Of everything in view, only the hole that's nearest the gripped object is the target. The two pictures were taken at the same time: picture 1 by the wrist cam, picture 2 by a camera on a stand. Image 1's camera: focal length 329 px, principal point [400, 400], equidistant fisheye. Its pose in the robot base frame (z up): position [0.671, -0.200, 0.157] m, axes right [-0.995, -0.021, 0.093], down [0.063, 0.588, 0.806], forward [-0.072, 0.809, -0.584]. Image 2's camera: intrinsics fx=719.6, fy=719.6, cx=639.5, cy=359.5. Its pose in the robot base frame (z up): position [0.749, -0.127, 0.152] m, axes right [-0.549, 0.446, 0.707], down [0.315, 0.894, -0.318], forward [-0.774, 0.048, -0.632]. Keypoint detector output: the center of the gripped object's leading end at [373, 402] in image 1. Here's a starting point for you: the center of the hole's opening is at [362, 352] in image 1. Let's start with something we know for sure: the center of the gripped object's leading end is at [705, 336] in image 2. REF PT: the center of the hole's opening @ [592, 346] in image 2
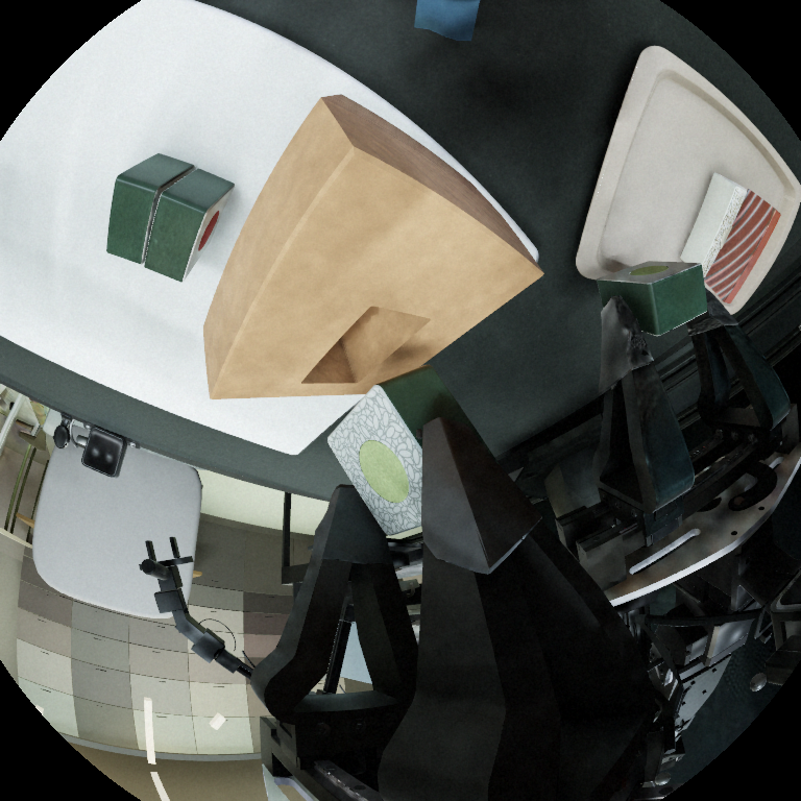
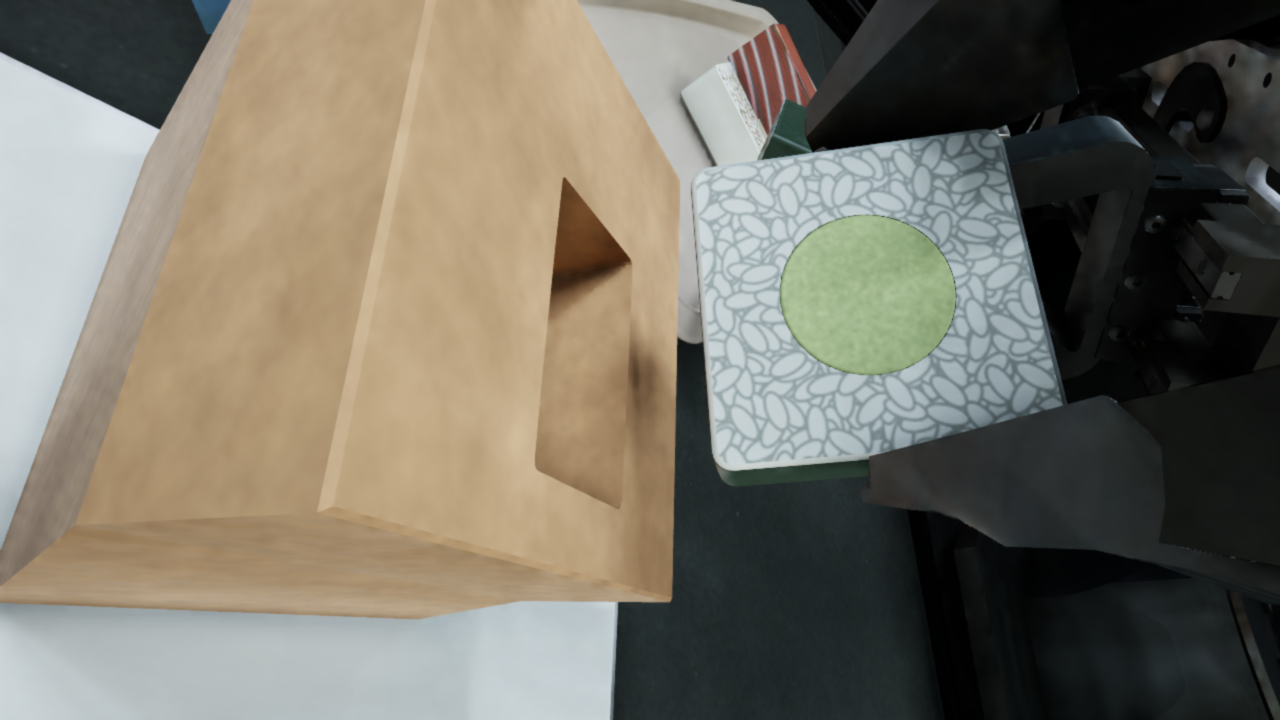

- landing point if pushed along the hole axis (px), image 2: [587, 352]
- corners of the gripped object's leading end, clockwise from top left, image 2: [688, 168], [700, 238], [720, 487], [712, 471]
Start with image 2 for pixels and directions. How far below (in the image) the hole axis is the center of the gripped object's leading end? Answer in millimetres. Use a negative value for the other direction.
+0.7
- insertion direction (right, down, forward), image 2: [-0.92, 0.12, 0.37]
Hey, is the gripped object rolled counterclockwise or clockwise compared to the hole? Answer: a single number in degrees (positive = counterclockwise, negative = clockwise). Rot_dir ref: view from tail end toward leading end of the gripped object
+8.9
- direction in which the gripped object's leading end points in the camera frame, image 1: [-0.54, -0.83, 0.15]
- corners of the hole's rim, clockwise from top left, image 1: [370, 305], [432, 319], [357, 383], [299, 383]
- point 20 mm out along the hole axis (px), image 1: [383, 410]
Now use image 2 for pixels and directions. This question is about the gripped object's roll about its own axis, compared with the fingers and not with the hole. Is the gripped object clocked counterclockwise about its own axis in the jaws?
yes
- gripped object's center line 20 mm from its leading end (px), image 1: [410, 460]
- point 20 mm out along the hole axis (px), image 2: [732, 327]
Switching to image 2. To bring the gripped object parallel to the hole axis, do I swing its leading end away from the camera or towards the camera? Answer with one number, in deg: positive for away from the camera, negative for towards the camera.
+14.1
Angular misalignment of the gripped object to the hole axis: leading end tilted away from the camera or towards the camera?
towards
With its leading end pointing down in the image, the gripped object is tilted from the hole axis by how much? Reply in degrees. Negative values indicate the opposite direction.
-2.4
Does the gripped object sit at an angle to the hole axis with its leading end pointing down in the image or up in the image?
up
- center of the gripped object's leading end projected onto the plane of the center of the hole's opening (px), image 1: [356, 354]
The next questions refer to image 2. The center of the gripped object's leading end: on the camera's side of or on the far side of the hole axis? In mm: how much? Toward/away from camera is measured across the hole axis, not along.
camera's side, 1.9 mm
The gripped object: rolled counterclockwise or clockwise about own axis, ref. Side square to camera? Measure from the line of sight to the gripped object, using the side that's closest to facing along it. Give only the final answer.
clockwise
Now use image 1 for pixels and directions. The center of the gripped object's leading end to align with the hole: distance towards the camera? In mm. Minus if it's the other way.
+0.1
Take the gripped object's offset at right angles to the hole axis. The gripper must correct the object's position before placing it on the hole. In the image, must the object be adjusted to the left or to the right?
To the right
